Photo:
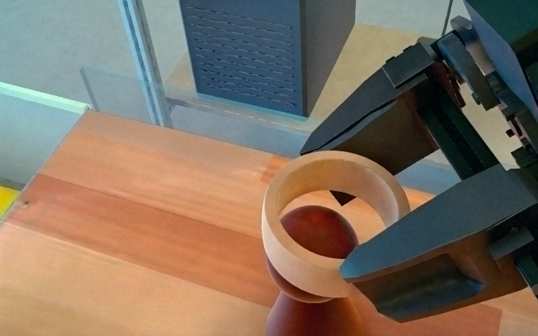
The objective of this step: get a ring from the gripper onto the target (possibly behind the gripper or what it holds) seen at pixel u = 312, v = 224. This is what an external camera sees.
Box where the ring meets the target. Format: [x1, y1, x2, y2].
[210, 120, 410, 320]
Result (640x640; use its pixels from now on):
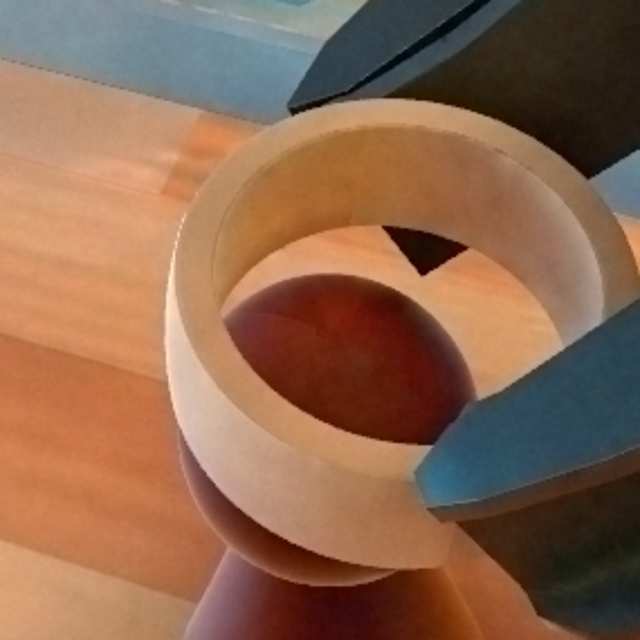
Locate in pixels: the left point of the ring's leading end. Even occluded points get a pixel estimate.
[167, 357]
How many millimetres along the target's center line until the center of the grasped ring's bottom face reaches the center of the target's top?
4 mm
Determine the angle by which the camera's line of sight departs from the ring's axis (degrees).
33.6°
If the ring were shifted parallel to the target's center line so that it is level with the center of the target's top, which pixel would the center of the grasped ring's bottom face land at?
[388, 393]
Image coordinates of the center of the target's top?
[326, 334]
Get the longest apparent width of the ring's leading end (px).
447 px
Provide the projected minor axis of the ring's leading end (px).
370 px
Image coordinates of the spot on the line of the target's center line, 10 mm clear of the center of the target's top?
[325, 271]
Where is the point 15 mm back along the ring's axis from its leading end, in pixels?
[407, 277]
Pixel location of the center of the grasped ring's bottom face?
[388, 371]
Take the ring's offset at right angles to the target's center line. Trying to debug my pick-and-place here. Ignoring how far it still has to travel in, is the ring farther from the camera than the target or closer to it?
Closer
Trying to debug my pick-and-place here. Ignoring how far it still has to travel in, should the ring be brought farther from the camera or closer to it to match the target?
Farther
